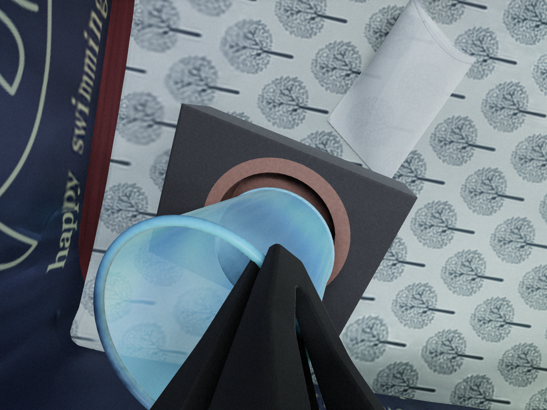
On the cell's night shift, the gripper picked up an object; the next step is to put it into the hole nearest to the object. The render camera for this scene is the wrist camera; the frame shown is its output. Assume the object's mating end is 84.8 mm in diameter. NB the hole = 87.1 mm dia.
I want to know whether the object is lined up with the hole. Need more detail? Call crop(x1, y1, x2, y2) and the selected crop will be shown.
crop(120, 90, 440, 410)
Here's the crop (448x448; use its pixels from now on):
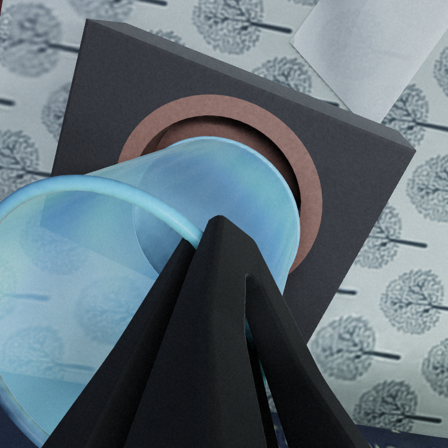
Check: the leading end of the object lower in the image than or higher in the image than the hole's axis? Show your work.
Leading end at (211, 222), hole at (212, 201)
Gap along the axis ≈ 9.3 mm
Pushed straight in, it lands at (216, 214)
Its miss has a component of 13.3 px down in the image
Scale that way ≈ 1.84 px/mm
Offset = 13.3 / 1.84 = 7.2 mm
So: lower
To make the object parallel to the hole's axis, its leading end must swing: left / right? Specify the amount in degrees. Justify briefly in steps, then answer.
Leading end at (211, 222)
50 mm back along its center line: (169, 266)
If it were straight, that would be at (178, 278)
The difference has a component of 9.9 px left
At about 2.58 px/mm, that's 9.9 / 2.58 = 3.8 mm
Its rear end leans asin(3.8 / 50) = 4° that way, so its leading end points right
So: 4° left
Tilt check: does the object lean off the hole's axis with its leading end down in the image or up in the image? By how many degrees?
5° down
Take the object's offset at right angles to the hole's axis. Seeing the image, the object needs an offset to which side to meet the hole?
The left
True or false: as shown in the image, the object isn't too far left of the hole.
True
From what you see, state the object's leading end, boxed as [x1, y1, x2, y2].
[134, 136, 300, 303]
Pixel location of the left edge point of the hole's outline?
(132, 194)
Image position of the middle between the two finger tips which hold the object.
(220, 234)
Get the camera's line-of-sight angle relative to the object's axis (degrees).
27
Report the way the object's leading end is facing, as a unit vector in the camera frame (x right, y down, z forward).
[0.31, -0.19, 0.93]
